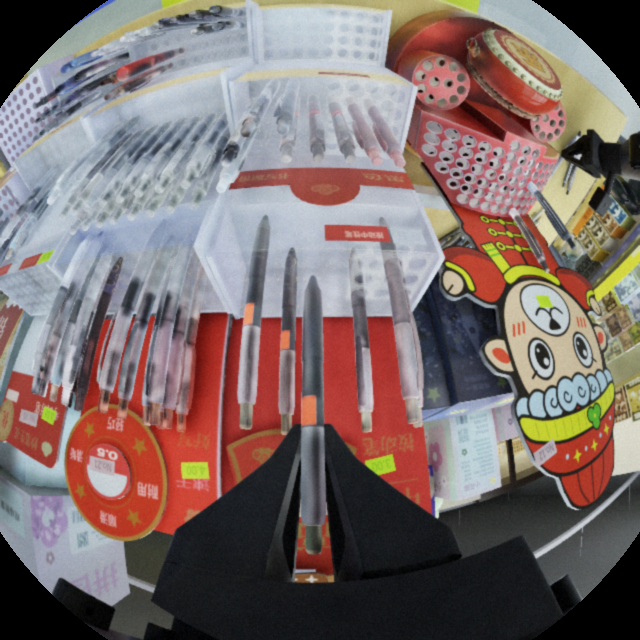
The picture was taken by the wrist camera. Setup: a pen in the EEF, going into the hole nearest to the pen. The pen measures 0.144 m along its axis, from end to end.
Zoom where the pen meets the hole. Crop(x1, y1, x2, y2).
crop(260, 240, 360, 340)
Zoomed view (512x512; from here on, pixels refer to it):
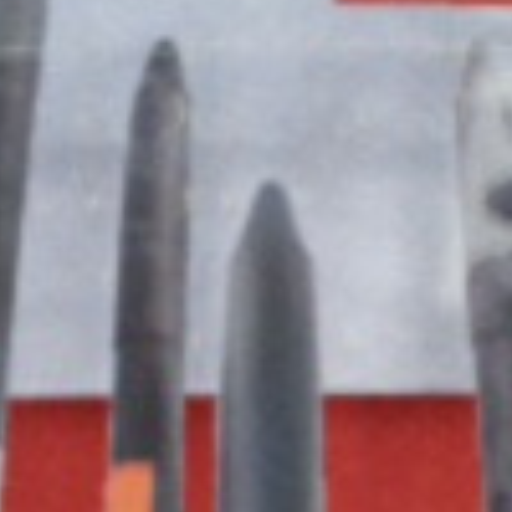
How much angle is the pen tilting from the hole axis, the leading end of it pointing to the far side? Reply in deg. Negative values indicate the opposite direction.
7
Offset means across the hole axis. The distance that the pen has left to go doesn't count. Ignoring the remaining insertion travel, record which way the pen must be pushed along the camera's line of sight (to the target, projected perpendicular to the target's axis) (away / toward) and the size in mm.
Toward, 3 mm
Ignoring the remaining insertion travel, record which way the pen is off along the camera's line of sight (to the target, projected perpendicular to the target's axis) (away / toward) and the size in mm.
Away, 3 mm
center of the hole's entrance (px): [271, 115]
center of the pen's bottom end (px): [270, 187]
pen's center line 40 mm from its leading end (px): [269, 466]
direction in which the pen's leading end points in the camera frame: [-0.01, -0.80, 0.59]
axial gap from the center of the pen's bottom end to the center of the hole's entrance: 9 mm
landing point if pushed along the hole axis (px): [269, 129]
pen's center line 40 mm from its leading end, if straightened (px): [276, 490]
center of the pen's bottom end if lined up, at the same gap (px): [272, 173]
